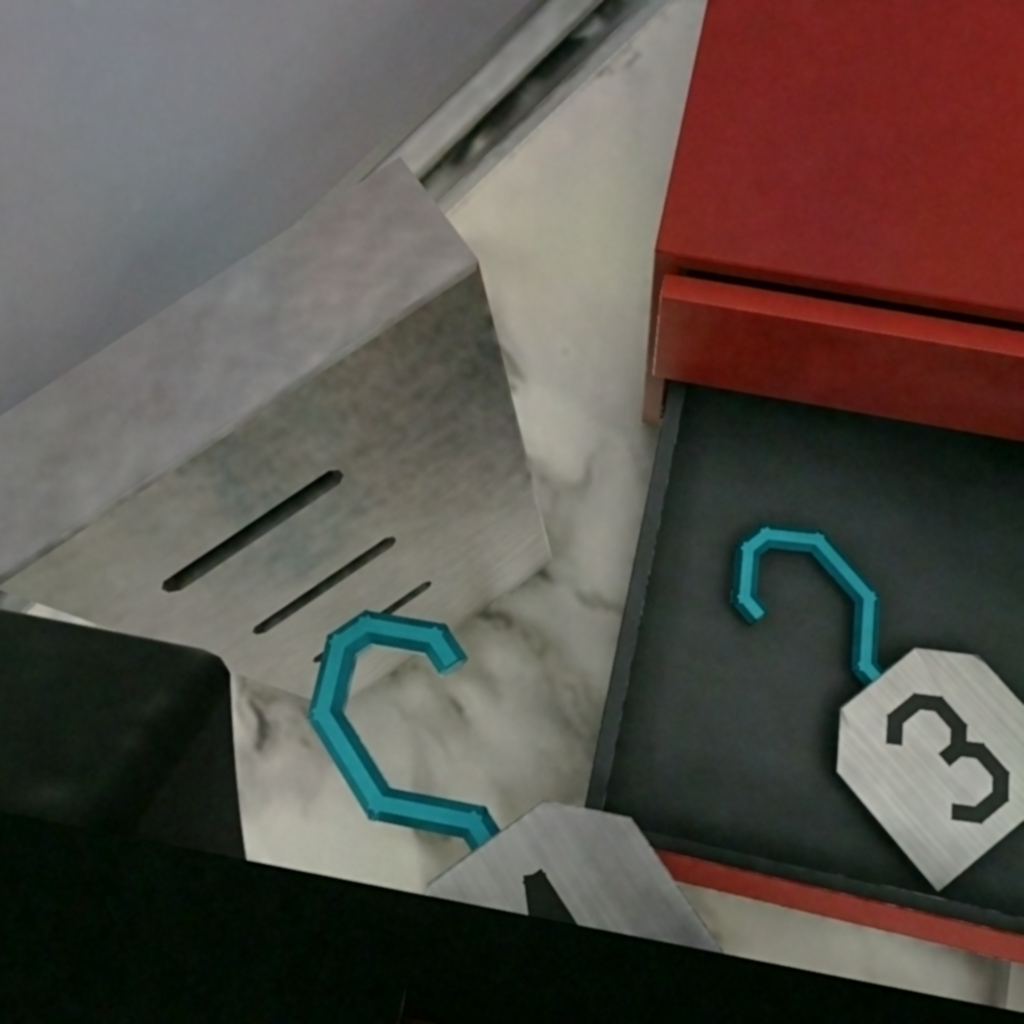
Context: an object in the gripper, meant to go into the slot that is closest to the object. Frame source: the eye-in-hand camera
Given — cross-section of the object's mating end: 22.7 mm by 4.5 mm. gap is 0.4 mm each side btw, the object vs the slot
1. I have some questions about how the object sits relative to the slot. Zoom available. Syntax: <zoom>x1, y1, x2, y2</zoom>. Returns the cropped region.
<zoom>30, 414, 640, 1024</zoom>
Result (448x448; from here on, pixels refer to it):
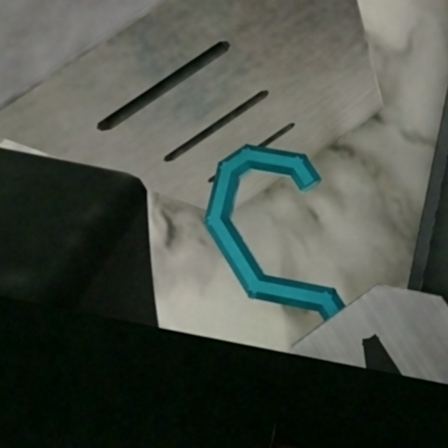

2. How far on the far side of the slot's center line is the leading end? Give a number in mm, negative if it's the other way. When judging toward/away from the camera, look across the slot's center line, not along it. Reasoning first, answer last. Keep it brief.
Leading end at (232, 153), slot at (216, 126)
Gap along the axis ≈ 5.9 mm
Pushed straight in, it lands at (216, 128)
Its miss has a component of 2.4 px further from the camera
Scale that way ≈ 1.55 px/mm
Offset = 2.4 / 1.55 = 1.5 mm
=> 1.5

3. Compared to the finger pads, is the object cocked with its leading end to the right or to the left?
Left

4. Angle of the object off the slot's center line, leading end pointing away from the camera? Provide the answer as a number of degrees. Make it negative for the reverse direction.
3
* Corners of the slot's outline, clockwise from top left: (160, 159), (265, 87), (270, 94), (169, 163)
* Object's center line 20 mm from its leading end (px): (289, 242)
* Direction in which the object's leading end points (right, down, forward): [-0.56, -0.77, 0.30]
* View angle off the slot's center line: 73°
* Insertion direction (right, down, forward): [-0.56, -0.79, 0.26]
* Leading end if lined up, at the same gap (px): (232, 151)
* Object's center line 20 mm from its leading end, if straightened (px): (289, 242)
